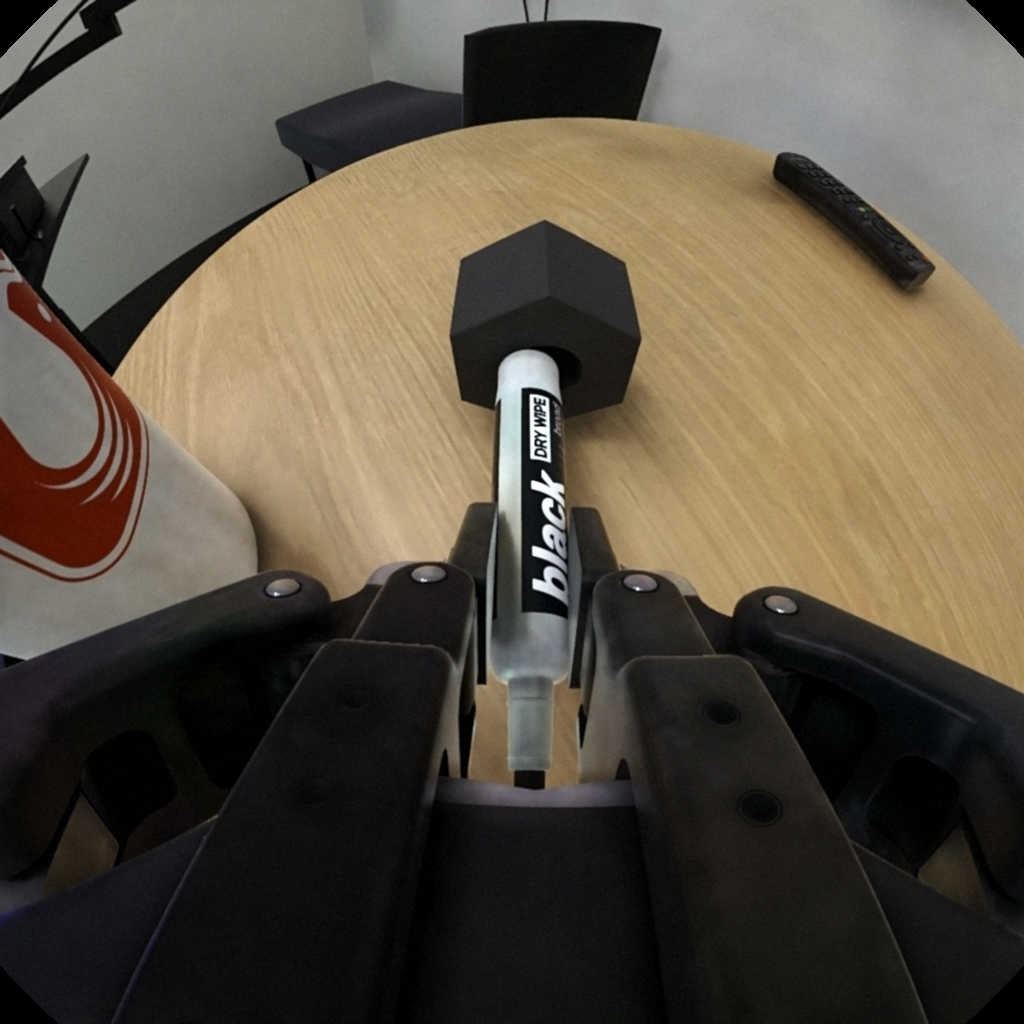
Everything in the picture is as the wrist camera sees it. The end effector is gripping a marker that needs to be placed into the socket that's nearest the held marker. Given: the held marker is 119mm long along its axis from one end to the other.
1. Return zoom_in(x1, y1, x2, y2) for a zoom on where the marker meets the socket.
zoom_in(390, 280, 720, 610)
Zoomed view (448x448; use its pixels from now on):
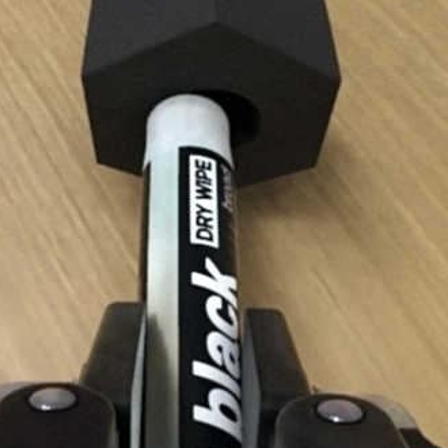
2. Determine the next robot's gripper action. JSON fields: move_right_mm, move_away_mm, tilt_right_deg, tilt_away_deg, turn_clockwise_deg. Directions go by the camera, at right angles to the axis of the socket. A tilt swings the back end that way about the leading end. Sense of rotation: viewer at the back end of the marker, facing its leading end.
{"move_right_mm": 5.0, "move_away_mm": 1.9, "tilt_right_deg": -1, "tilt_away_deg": 12, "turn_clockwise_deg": 0}
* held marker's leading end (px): (187, 125)
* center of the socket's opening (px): (209, 124)
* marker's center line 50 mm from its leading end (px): (189, 304)
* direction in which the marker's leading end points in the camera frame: [0.02, -0.82, 0.57]
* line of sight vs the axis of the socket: 50°
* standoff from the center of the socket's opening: 2 mm
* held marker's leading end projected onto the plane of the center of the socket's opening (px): (187, 119)
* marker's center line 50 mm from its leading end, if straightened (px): (187, 330)
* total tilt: 12°
